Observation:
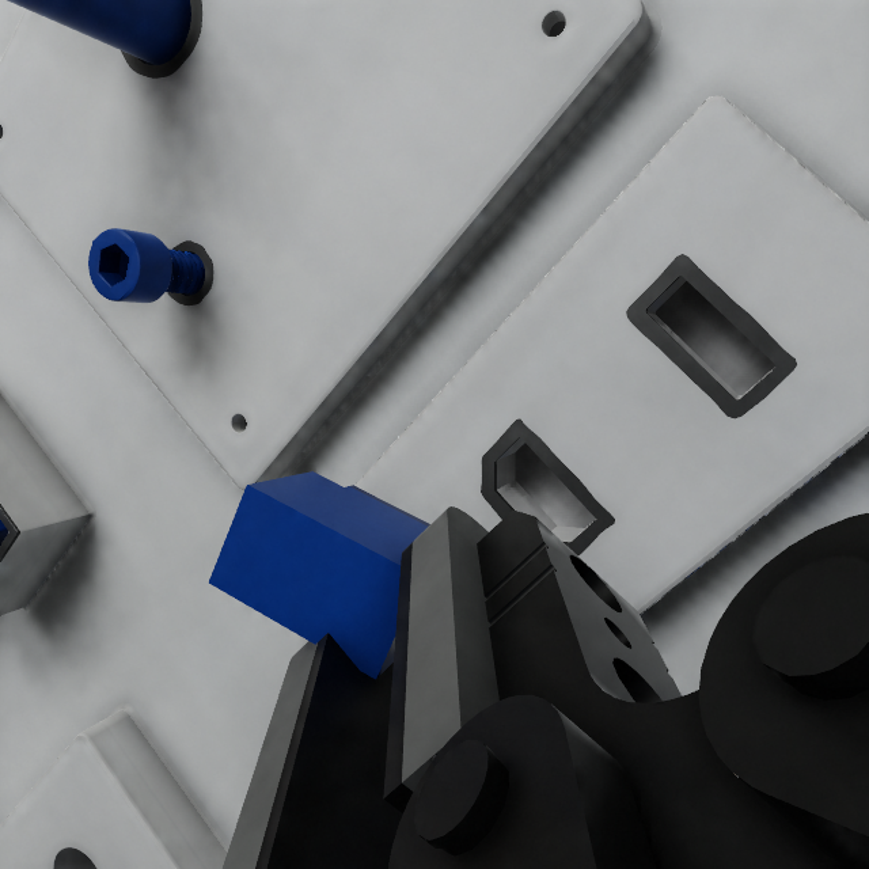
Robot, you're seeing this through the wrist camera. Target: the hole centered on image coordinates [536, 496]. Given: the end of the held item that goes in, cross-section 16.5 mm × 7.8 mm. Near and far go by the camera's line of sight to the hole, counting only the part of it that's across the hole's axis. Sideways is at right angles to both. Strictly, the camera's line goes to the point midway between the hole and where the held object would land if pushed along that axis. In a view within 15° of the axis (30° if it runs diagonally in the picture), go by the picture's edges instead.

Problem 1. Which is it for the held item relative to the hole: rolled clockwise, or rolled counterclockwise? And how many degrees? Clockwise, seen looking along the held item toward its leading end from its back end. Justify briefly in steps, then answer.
Across its leading end, its midline runs from x=341, y=509 to x=447, y=564
Matched to the hole, that would run from x=354, y=491 to x=434, y=583
So it's rolled about 22° counterclockwise
So: Counterclockwise, 22°
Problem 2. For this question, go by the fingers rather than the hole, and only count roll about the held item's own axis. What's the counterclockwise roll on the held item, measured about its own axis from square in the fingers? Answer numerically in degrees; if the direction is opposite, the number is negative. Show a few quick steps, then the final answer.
Across its leading end, its midline runs from x=341, y=509 to x=447, y=564
Square in the fingers, that would run from x=353, y=491 to x=434, y=583
So it's rolled about 22° counterclockwise
So: +22
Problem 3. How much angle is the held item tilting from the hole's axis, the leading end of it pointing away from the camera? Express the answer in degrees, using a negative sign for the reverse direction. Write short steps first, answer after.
If it were straight, the held item would be seen about 31° from end-on
It's seen about 22° from end-on
Its back end leans 31 - 22 = 9° toward the camera, so its leading end points away from the camera
So: +9
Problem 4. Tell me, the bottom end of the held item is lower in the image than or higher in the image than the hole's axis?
Higher
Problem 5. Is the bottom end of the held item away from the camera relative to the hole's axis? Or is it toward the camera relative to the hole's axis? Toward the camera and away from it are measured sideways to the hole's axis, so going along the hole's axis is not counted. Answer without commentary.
Away
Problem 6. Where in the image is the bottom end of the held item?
x=393, y=536
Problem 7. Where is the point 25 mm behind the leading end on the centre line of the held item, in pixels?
x=313, y=578
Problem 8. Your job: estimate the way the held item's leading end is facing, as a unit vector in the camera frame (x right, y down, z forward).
[0.28, -0.04, 0.96]
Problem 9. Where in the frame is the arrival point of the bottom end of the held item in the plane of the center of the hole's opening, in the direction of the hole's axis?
x=477, y=493
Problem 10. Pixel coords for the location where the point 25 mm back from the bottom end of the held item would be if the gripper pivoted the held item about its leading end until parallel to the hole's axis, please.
x=283, y=594
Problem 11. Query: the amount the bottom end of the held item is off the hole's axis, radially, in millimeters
10.4 mm
